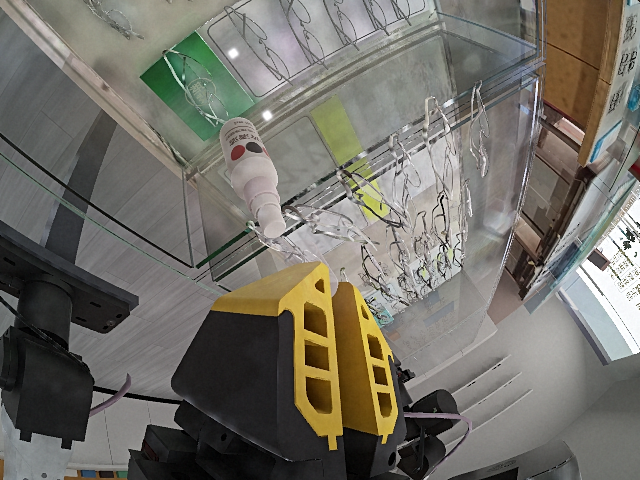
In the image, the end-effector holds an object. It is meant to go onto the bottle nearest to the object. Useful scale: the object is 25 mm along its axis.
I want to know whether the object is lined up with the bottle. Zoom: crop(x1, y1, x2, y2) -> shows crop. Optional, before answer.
crop(230, 180, 330, 280)
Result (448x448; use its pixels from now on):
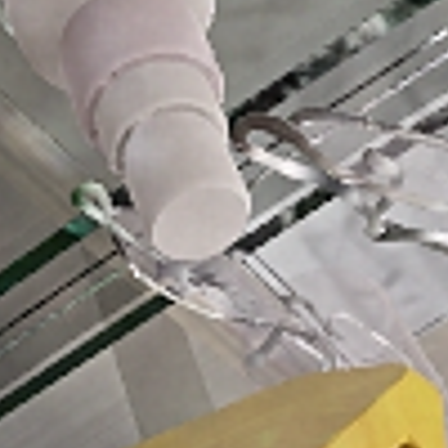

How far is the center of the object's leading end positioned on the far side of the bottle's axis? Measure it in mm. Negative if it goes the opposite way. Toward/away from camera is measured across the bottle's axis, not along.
-3

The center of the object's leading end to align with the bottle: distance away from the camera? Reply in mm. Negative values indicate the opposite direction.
3

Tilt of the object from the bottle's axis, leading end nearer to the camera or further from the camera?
further

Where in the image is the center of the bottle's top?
(200, 224)

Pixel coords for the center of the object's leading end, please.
(317, 334)

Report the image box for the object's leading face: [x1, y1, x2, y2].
[239, 267, 391, 398]

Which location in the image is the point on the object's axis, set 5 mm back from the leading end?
(333, 364)

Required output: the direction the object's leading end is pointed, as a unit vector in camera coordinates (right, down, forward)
[-0.37, -0.54, 0.75]

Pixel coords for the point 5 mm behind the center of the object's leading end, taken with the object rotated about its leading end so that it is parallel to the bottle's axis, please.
(334, 371)

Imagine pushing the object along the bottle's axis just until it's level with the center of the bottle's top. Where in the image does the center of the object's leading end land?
(249, 187)

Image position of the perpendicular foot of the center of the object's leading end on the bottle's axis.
(262, 374)
